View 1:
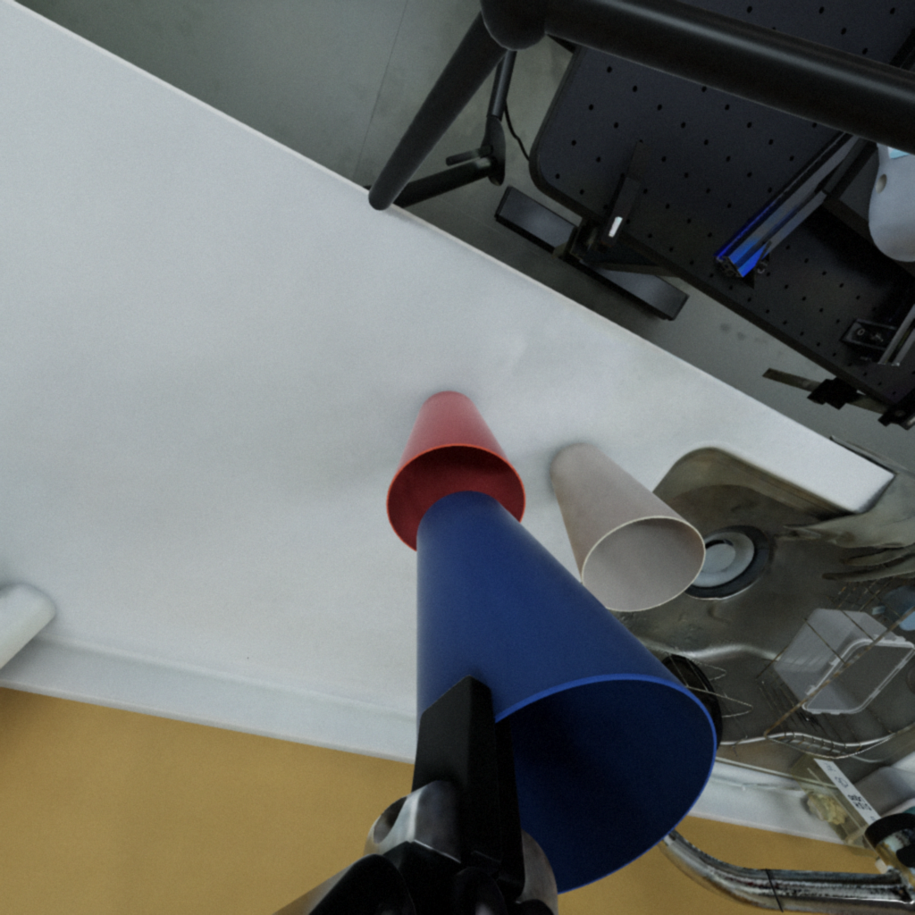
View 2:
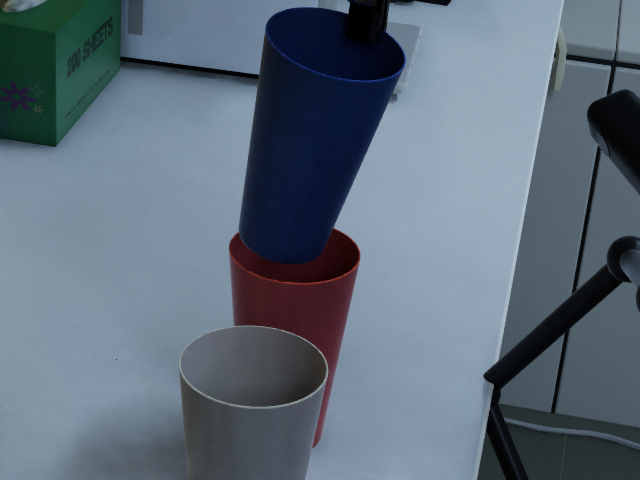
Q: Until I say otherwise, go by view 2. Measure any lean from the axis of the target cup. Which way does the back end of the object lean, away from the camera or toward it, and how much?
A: Toward the camera, 6 degrees.
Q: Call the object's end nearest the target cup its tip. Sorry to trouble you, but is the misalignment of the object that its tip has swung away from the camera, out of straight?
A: Yes
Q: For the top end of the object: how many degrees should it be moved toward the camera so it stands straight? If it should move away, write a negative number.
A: -6°
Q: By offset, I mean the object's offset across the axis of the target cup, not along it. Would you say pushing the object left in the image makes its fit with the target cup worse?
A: Yes
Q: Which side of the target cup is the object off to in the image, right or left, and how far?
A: Left, 10.2 mm
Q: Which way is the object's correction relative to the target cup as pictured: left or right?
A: Right
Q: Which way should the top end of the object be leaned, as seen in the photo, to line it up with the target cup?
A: Left
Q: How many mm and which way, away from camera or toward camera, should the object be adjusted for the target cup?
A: 6.7 mm away from the camera.
